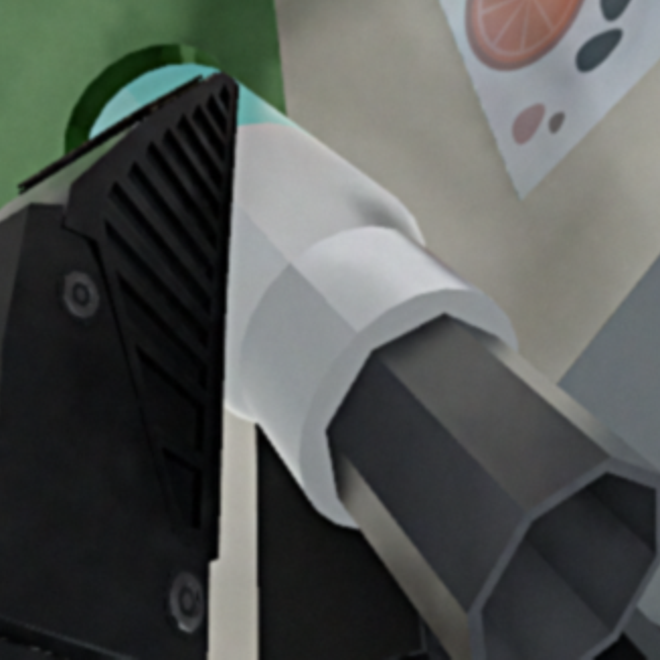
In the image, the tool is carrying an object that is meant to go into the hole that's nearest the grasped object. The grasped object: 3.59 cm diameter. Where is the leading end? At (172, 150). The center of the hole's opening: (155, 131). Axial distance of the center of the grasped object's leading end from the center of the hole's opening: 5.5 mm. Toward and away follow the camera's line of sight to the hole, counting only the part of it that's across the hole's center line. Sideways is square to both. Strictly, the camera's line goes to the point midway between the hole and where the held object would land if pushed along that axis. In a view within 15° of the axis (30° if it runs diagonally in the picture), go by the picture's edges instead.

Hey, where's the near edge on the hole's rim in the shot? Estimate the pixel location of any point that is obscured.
(102, 70)

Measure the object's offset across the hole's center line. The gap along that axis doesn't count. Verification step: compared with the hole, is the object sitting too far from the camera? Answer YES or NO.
YES

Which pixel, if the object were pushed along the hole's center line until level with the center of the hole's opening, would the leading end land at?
(161, 137)

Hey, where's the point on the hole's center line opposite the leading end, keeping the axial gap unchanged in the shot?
(166, 143)

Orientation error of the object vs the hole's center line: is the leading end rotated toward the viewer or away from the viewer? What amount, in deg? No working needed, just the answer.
away, 8°

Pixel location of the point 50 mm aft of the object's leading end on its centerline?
(295, 281)

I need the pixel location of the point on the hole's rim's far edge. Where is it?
(202, 184)
